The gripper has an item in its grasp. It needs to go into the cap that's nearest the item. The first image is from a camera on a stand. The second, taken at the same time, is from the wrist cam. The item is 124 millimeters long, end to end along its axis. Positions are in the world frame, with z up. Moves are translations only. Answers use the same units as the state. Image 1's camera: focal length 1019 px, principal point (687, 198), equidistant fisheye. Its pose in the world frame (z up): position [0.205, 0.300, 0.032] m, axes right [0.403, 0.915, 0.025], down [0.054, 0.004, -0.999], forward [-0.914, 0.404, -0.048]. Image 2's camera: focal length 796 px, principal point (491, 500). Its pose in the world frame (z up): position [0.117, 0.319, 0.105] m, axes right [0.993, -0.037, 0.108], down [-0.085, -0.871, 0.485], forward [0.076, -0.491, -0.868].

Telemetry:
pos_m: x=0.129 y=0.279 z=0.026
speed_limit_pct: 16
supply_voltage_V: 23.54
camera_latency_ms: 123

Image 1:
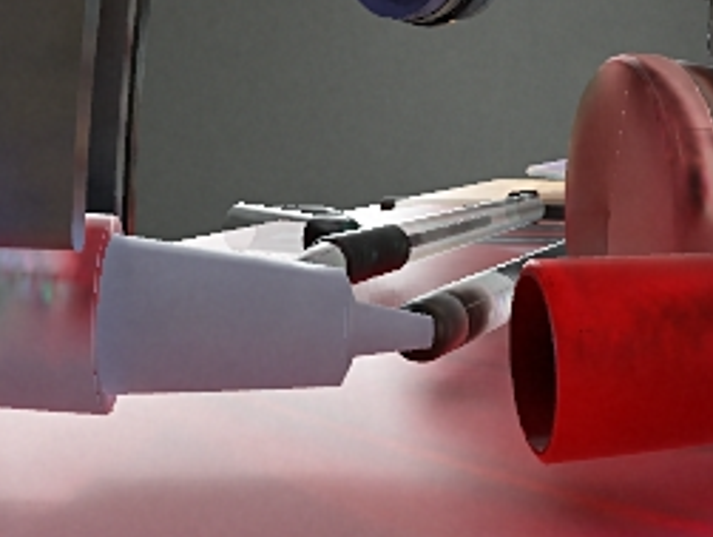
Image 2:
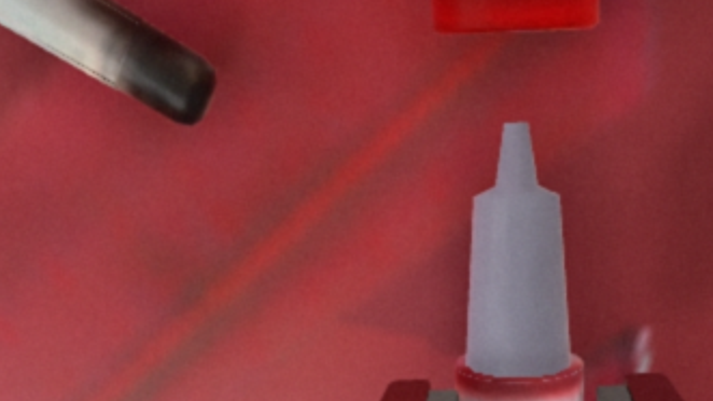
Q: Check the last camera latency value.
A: 123 ms

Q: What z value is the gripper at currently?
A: 0.026 m
